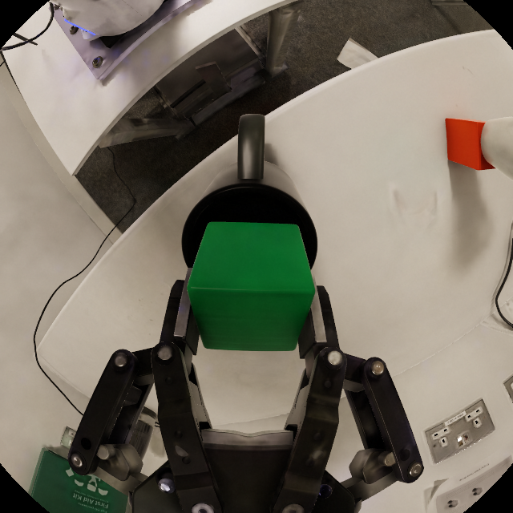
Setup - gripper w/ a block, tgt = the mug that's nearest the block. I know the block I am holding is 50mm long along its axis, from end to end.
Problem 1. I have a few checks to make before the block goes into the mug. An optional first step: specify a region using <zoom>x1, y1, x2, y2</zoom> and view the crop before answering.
<zoom>70, 170, 330, 430</zoom>
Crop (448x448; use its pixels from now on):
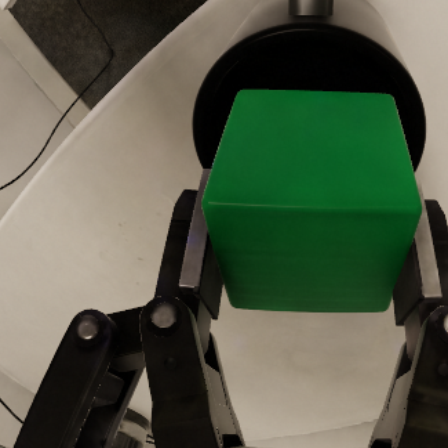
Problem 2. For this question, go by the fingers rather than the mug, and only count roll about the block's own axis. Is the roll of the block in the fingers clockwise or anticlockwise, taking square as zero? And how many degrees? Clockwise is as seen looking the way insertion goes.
1° anticlockwise
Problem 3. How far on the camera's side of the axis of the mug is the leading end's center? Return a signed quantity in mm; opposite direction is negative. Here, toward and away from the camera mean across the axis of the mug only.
+0.4
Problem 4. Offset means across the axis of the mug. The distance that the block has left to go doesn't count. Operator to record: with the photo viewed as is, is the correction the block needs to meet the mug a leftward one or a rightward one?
Leftward
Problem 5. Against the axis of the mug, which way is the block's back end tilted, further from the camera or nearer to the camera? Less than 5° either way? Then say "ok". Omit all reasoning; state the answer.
further
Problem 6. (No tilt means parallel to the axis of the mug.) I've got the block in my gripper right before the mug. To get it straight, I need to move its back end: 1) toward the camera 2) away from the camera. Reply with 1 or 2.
1
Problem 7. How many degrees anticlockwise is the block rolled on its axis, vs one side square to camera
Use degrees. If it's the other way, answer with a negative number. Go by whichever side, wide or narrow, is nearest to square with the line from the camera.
0
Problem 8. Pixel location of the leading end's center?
[313, 150]
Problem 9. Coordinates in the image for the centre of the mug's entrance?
[307, 145]
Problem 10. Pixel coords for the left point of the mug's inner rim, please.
[201, 138]
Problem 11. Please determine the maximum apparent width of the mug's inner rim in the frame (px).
214
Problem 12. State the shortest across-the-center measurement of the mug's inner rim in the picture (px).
185
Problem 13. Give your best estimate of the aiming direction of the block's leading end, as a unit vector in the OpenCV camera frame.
[0.00, -0.63, 0.78]
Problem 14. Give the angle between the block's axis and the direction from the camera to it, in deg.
39
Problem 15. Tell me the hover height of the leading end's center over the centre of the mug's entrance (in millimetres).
3.6
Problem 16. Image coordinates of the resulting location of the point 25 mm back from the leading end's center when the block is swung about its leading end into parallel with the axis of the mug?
[311, 195]
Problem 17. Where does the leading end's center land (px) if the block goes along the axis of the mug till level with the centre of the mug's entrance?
[314, 144]
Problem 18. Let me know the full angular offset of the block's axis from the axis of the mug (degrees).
7
